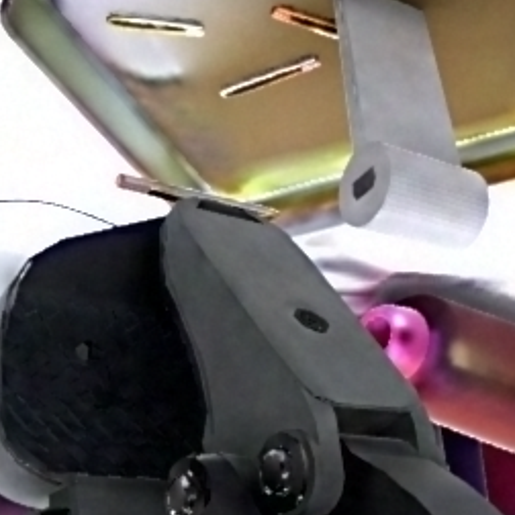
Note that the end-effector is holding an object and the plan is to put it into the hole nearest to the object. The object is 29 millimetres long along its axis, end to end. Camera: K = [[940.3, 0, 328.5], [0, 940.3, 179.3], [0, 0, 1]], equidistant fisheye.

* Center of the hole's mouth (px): (363, 184)
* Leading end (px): (276, 217)
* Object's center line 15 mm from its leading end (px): (198, 199)
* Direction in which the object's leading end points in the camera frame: [0.77, 0.21, 0.61]
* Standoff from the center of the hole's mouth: 19 mm
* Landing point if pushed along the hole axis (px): (369, 240)
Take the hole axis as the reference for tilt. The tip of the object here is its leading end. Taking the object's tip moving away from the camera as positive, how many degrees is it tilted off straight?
7°
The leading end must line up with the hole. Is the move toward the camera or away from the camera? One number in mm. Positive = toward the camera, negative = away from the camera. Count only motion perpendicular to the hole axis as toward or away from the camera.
-6
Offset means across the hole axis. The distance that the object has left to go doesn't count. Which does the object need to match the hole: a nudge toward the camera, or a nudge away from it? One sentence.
It needs a nudge away from the camera.
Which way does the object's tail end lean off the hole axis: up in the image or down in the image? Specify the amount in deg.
0°
